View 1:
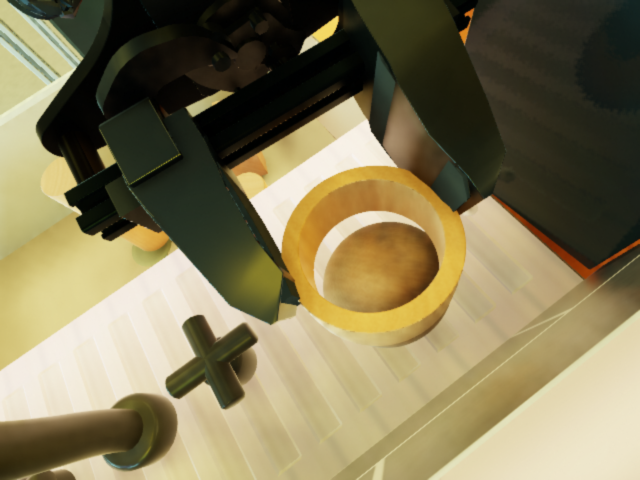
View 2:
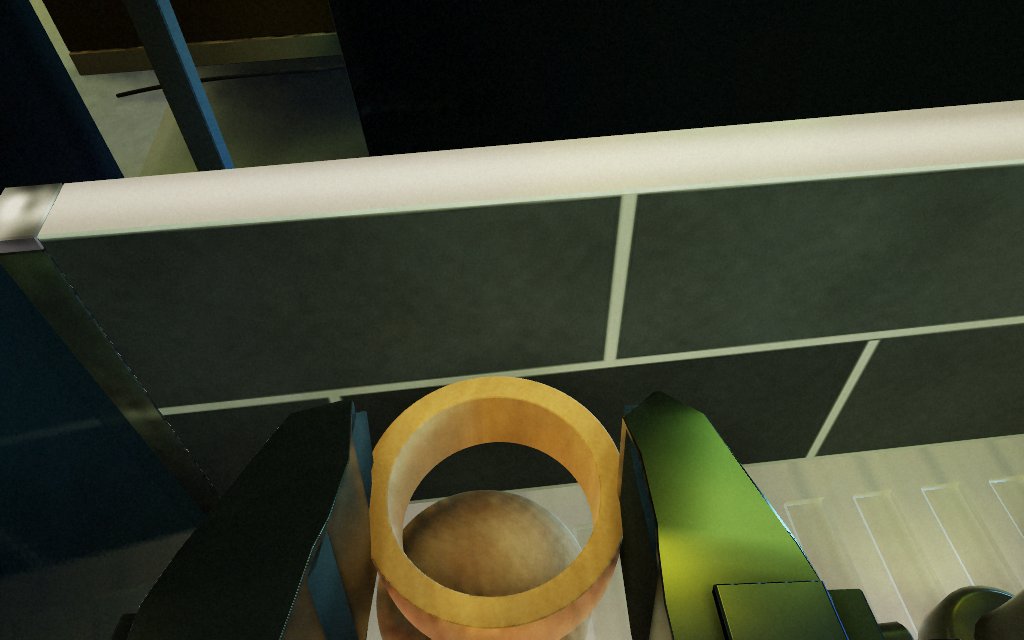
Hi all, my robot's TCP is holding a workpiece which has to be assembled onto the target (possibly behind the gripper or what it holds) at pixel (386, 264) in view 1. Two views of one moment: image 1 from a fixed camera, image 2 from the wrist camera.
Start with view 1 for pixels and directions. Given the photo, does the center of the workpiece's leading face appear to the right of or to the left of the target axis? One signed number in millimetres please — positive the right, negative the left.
-3.3
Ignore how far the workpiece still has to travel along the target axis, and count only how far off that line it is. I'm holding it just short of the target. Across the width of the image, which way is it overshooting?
To the left.
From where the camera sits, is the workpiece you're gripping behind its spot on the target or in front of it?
In front
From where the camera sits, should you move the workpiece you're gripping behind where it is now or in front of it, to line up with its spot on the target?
Behind
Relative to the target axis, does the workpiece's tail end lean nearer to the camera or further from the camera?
further
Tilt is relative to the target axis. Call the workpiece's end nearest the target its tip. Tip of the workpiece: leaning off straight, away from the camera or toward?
Toward
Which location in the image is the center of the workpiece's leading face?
(374, 265)
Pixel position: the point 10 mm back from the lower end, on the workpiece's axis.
(370, 250)
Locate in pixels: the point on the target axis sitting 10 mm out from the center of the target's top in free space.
(386, 252)
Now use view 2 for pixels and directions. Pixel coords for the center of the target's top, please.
(476, 550)
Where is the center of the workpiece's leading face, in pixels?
(497, 527)
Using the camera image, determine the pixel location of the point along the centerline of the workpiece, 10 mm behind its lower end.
(495, 502)
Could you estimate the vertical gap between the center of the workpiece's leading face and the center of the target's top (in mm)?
7.8
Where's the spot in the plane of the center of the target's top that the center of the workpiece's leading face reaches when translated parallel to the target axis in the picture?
(499, 546)
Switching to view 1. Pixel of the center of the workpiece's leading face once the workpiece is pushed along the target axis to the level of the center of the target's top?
(375, 274)
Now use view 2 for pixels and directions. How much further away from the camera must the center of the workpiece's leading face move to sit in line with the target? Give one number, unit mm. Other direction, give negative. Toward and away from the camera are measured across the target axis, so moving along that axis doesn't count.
-0.1
